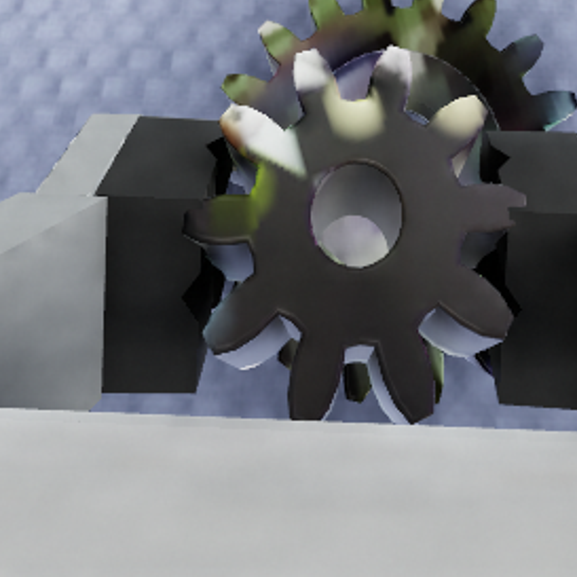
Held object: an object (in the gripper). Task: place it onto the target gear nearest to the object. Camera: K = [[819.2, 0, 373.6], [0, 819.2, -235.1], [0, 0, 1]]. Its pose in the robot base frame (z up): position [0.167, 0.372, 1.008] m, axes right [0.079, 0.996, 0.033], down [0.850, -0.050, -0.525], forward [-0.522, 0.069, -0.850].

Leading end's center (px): (352, 256)
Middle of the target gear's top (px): (399, 158)
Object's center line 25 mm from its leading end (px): (356, 212)
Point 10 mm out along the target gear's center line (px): (404, 148)
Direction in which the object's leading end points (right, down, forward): [-0.03, 0.62, 0.78]
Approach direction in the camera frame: [-0.03, 0.53, 0.85]

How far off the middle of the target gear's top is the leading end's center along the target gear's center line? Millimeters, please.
Can't tell exactly from nearly end-on: probably 2 to 14 mm. A look from the side would help.
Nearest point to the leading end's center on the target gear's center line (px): (403, 150)
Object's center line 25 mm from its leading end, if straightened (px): (355, 252)
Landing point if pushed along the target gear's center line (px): (351, 257)

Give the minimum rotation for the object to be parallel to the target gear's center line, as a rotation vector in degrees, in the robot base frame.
[1, 7, 0]

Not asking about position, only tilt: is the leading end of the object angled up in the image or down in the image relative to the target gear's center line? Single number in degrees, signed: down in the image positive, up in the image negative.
+7

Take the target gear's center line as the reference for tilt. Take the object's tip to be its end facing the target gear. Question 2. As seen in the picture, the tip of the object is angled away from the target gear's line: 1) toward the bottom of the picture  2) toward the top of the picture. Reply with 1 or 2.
1

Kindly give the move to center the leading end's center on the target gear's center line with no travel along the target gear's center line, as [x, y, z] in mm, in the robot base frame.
[-10.2, 6.7, 0.0]

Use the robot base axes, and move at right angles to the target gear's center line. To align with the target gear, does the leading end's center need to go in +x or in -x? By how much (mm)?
-x, 10.2 mm

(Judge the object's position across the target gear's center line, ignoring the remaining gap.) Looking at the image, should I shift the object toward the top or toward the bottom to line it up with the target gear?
Shift it toward the top of the image.

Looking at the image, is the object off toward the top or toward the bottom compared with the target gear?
It's off toward the bottom of the image.

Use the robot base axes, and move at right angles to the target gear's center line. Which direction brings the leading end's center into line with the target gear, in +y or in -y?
+y
